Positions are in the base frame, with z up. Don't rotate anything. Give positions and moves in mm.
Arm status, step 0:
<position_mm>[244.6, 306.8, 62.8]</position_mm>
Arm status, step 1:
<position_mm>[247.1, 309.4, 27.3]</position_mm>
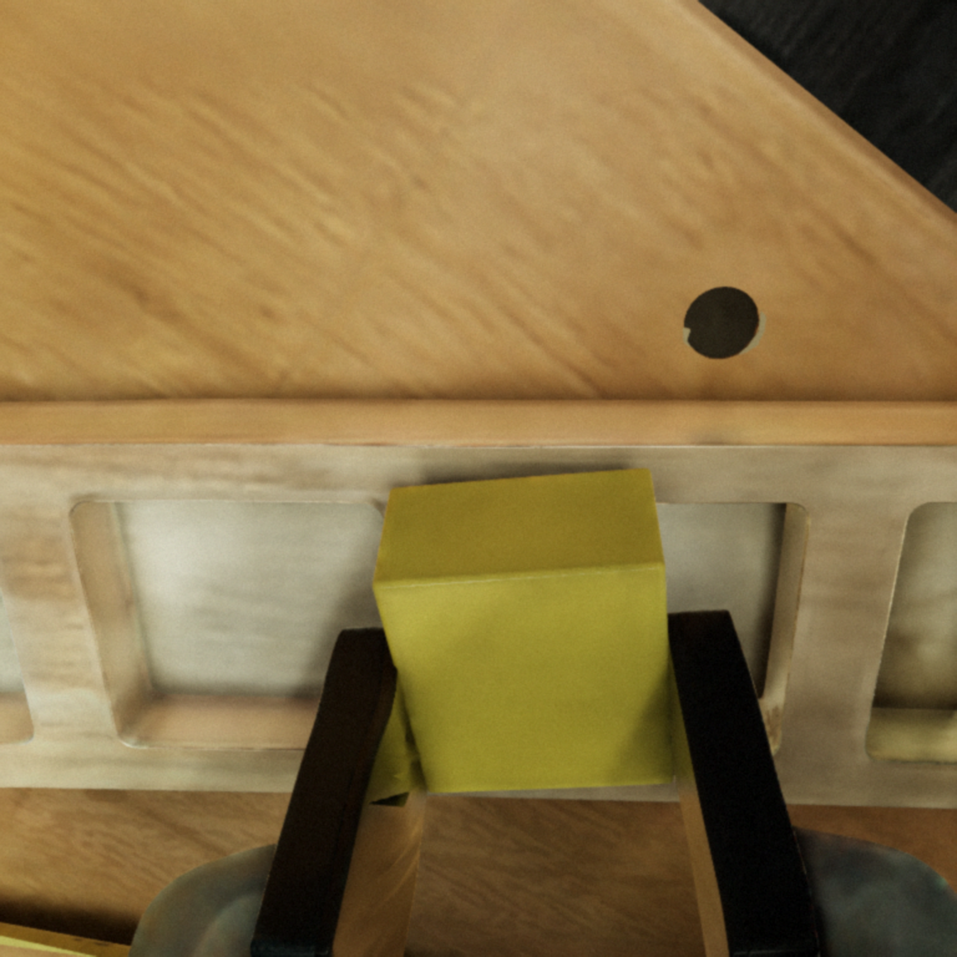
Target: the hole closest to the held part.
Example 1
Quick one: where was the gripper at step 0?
[244.6, 306.8, 62.8]

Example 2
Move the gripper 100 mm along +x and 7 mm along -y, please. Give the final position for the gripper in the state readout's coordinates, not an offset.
[347.1, 302.4, 27.3]

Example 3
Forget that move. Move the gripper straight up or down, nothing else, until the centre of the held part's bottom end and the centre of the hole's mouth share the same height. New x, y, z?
[247.1, 309.4, 20.5]
